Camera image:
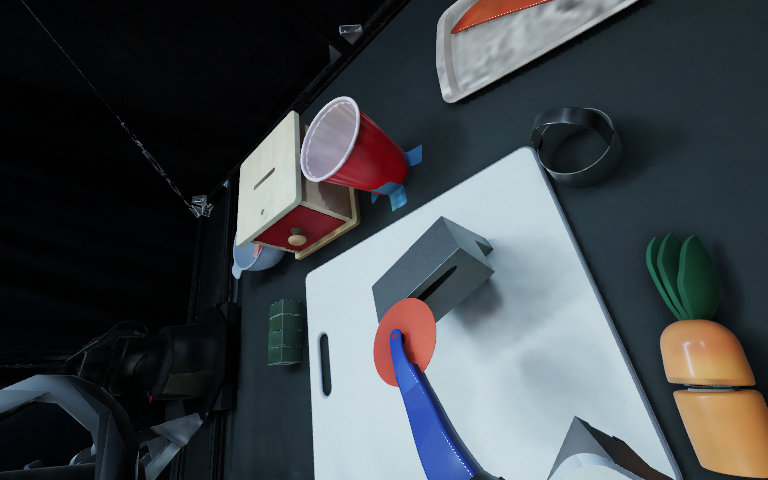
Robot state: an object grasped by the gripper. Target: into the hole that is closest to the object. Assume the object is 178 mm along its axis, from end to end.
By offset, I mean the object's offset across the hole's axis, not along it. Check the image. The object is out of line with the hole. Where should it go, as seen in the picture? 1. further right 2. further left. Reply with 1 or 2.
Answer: 1
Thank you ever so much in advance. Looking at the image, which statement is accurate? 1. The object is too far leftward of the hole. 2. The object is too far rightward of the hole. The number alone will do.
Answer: 1
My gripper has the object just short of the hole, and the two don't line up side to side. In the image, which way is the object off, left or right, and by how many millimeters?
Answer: Left, 33.5 mm
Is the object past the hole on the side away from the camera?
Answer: Yes
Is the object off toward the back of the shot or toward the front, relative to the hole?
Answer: Toward the back
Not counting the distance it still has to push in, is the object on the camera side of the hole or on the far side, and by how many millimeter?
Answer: On the far side, 3.6 mm.
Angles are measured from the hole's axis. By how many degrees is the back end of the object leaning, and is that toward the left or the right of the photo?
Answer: 11.3°, toward the right.
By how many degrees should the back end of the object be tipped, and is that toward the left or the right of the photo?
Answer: 11.3°, toward the left.
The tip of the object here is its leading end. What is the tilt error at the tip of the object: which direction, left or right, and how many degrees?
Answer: Left, 11.3°
